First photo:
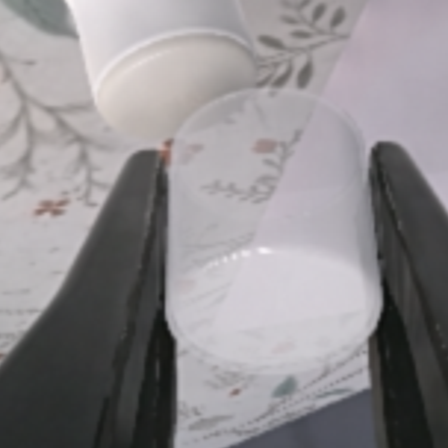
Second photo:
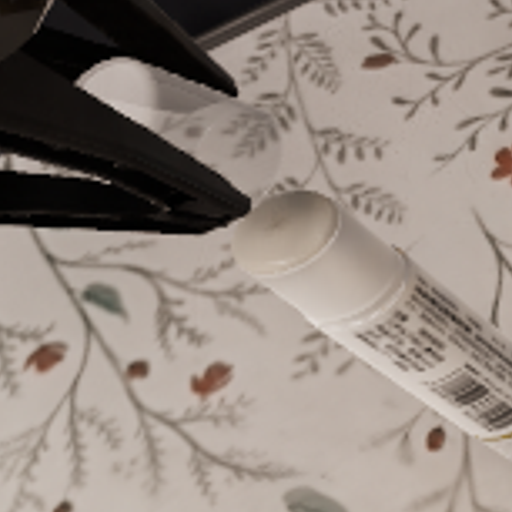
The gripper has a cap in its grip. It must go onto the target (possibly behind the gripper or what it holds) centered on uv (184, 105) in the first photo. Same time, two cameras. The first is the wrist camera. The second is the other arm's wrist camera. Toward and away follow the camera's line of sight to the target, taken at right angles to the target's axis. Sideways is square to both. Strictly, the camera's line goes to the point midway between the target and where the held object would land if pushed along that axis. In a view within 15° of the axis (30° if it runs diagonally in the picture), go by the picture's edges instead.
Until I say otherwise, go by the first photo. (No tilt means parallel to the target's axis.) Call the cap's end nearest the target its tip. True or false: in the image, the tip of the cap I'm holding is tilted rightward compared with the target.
True
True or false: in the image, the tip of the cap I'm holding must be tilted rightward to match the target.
False
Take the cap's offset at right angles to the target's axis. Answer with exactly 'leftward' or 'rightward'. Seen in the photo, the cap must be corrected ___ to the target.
leftward
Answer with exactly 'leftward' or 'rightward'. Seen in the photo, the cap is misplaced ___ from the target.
rightward
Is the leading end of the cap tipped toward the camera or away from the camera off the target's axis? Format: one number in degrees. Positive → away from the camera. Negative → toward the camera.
16
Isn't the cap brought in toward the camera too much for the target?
No
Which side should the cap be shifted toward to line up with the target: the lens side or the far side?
the lens side
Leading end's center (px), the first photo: [267, 157]
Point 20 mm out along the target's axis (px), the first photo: [220, 233]
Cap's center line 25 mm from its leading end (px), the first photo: [274, 315]
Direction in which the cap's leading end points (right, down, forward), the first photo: [-0.04, -0.65, 0.76]
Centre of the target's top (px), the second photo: [274, 223]
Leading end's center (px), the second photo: [237, 162]
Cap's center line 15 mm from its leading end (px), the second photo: [160, 134]
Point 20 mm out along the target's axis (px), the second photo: [196, 164]
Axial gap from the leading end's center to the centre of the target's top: 11.1 mm
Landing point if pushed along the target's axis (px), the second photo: [278, 194]
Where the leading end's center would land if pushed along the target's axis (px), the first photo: [245, 90]
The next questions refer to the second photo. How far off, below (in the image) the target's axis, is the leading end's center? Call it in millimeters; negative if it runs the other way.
-5.4
